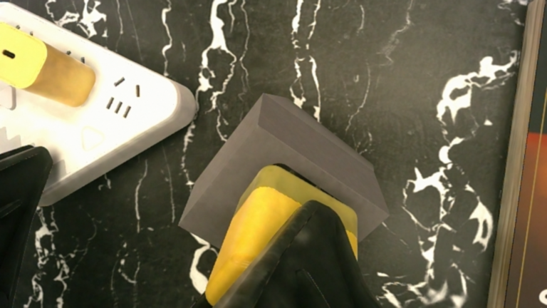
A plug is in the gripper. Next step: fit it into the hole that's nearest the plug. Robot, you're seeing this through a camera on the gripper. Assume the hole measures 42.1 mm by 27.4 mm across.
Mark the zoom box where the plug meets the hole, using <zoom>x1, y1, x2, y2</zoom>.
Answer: <zoom>200, 10, 480, 290</zoom>
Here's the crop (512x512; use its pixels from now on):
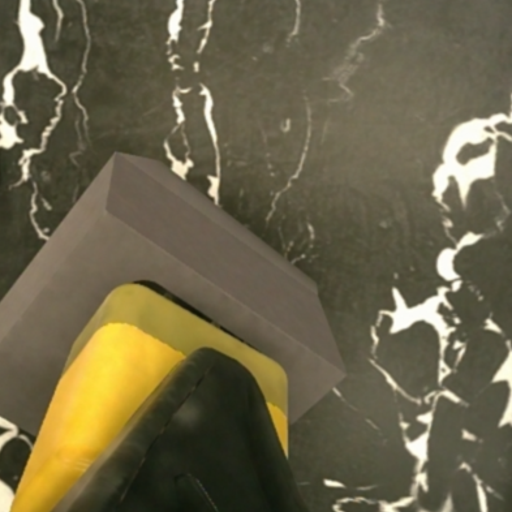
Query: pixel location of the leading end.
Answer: x=187, y=312
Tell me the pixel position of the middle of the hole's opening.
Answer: x=174, y=355
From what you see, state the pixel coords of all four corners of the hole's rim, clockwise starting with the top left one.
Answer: x=138, y=270, x=277, y=362, x=205, y=430, x=71, y=348
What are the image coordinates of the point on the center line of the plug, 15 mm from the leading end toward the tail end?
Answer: x=179, y=356
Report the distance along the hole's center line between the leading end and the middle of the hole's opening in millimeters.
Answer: 4.3 mm
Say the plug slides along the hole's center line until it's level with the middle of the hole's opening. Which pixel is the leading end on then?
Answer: x=187, y=302
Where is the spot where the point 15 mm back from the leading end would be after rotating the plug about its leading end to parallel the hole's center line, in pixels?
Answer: x=190, y=351
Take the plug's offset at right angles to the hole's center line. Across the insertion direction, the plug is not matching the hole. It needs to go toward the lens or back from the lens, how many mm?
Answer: Back from the lens, 15.0 mm.
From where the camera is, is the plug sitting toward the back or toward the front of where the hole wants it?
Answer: front
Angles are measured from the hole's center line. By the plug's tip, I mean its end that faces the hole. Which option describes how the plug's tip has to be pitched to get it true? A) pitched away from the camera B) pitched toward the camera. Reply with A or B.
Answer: A
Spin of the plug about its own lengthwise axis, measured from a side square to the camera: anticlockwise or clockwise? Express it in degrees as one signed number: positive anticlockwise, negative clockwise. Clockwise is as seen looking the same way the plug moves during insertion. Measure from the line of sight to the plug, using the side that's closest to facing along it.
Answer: -23.7
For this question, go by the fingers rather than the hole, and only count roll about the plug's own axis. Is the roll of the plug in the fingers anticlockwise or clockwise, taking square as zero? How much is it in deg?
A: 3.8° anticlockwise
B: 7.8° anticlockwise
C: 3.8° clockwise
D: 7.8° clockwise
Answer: B
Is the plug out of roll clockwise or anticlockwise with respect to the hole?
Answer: anticlockwise
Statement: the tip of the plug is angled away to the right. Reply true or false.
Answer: true
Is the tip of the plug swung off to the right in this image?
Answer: Yes.
